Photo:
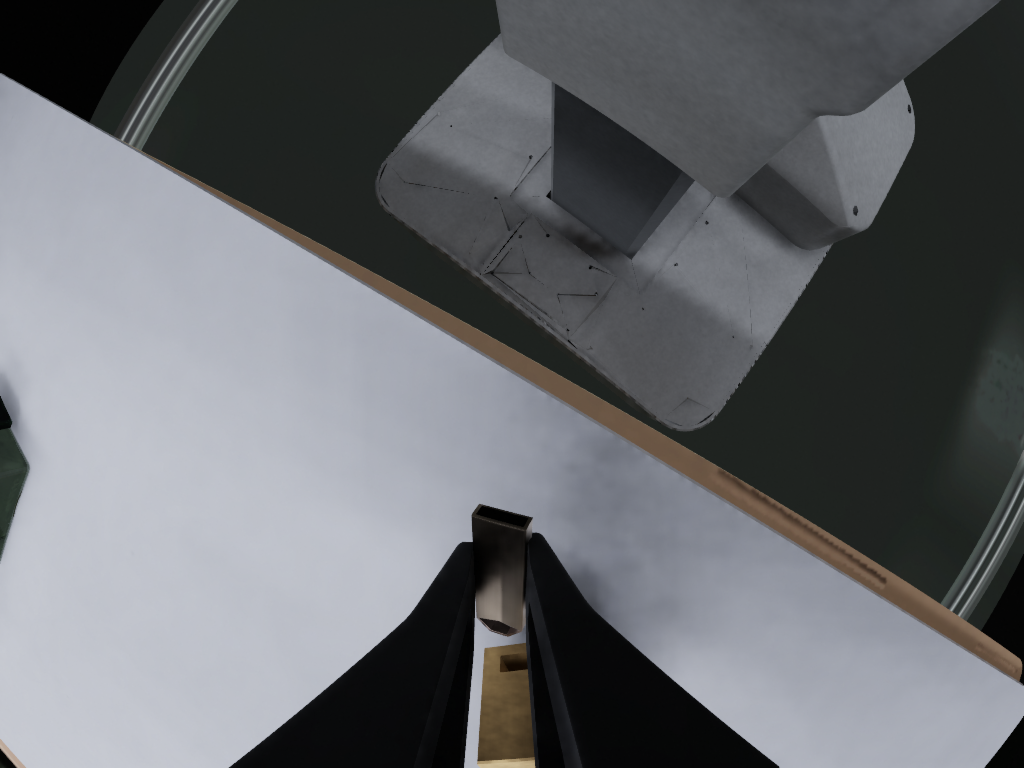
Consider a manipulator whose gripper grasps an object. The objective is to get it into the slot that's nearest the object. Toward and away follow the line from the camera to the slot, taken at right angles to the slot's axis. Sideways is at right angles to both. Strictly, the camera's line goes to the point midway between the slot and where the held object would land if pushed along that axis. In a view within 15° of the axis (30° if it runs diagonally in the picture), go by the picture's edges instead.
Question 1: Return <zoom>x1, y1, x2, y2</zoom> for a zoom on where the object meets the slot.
<zoom>390, 510, 640, 760</zoom>
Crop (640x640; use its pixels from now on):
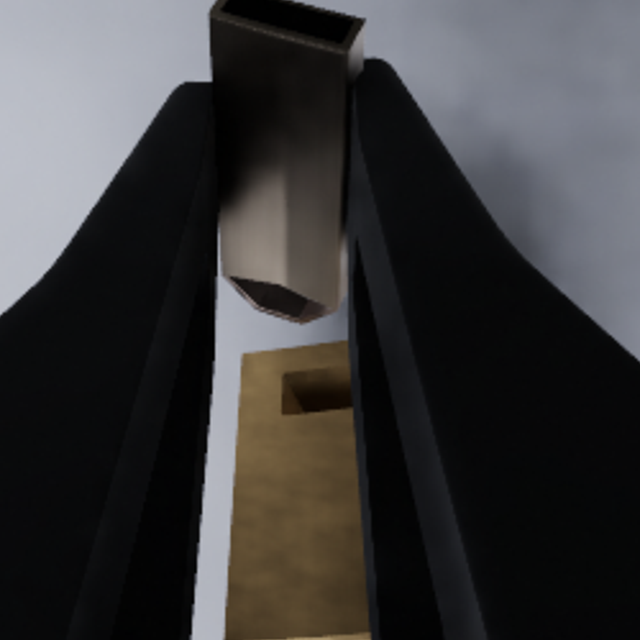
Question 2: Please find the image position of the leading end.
(286, 301)
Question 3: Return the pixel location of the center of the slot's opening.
(340, 387)
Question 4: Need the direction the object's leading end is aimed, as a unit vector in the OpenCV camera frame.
[-0.01, 0.90, 0.44]
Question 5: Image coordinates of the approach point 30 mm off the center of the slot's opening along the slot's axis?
(262, 226)
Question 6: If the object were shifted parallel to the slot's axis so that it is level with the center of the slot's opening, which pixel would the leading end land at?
(342, 413)
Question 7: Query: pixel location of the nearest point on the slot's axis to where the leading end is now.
(285, 274)
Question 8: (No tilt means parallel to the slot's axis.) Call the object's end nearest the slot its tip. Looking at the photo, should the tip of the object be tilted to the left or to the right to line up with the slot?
To the right.
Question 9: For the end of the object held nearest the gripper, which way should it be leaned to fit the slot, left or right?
left
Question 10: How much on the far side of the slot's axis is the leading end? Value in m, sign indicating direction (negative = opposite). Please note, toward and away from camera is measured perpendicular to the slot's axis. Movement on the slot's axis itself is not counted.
-0.003
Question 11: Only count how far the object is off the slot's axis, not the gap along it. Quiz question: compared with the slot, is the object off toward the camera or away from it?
Toward it
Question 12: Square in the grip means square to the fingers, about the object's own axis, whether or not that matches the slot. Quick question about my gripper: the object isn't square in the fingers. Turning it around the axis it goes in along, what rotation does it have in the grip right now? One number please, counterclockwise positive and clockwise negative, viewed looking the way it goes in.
-22°
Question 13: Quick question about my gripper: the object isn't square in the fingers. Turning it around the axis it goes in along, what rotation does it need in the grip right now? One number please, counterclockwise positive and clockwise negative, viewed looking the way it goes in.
22°
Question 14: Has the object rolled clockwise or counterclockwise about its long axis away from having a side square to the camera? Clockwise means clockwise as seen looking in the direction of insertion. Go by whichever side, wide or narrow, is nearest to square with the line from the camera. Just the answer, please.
Clockwise
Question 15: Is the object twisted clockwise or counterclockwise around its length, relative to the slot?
Clockwise
